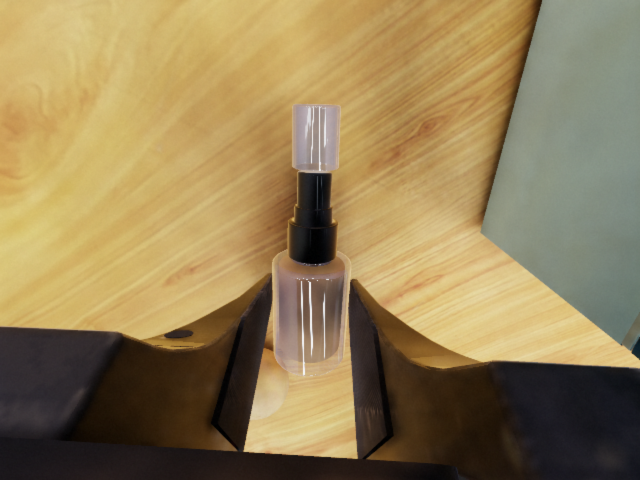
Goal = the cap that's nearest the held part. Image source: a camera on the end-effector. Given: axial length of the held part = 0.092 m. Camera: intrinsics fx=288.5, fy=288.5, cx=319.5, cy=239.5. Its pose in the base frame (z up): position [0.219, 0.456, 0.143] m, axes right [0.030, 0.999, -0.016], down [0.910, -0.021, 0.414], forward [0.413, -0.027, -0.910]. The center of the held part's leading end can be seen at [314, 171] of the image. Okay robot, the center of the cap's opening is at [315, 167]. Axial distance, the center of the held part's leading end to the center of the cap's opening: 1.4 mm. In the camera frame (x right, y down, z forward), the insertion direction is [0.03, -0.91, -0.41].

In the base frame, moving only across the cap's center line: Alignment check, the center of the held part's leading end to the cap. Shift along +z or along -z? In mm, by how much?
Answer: Can't tell exactly from this view: somewhere between 8 mm -z and 2 mm +z. I'd look again from closer, or from another side.
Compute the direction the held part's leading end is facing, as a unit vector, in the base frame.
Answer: [-0.99, 0.07, -0.09]
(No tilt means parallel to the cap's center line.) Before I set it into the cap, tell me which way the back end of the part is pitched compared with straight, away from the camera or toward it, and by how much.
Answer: Toward the camera by 5.2°
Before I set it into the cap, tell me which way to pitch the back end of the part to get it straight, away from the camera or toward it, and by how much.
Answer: Away from the camera by 5.2°
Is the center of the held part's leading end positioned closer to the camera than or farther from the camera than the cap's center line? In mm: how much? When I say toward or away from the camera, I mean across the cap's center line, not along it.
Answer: Hard to tell from this view: somewhere between 7 mm closer and 4 mm farther. I'd look again from closer, or from another side.
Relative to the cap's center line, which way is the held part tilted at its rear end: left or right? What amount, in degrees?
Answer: left, 0.8°
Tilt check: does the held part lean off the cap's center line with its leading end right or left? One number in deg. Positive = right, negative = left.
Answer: 0.8
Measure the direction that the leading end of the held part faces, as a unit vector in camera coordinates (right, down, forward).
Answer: [0.04, -0.94, -0.33]
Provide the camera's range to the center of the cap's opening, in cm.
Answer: 12.6 cm
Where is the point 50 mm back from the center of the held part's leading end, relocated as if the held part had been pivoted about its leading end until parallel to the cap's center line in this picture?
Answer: [313, 273]
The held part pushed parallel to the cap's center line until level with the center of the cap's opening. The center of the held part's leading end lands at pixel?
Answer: [314, 167]
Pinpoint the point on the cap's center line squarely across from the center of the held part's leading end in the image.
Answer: [315, 170]
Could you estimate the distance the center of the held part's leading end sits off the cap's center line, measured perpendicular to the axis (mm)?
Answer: 2 mm
